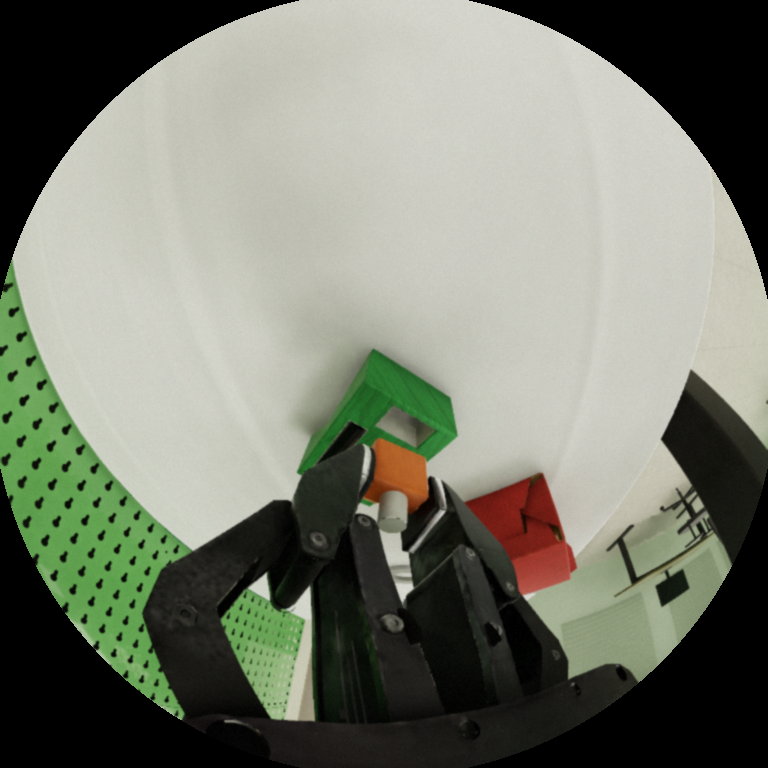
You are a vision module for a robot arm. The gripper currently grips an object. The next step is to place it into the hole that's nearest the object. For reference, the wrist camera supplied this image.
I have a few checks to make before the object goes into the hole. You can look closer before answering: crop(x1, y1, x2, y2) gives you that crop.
crop(290, 350, 520, 580)
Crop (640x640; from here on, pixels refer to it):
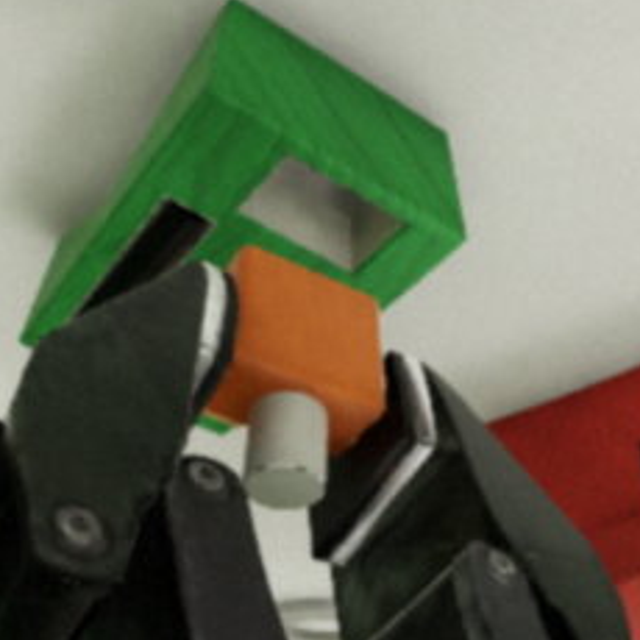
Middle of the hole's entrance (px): [321, 219]
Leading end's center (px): [295, 295]
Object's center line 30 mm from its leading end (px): [285, 450]
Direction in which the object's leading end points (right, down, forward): [0.07, -0.44, 0.90]
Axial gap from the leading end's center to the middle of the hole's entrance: 22 mm
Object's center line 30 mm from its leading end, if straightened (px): [282, 464]
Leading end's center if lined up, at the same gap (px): [318, 313]
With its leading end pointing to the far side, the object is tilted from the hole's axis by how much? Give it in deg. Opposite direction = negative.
6
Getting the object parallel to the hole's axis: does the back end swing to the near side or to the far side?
Far side
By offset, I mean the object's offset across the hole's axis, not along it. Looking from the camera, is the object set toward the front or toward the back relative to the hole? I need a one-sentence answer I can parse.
It is set toward the front.
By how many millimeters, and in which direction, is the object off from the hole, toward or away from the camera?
4 mm toward the camera
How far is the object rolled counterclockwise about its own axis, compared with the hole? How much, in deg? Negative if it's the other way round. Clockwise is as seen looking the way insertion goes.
7
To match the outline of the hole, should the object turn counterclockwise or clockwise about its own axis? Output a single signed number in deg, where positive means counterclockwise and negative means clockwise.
-7
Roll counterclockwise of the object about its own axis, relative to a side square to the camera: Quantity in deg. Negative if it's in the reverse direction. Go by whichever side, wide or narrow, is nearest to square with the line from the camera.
-26
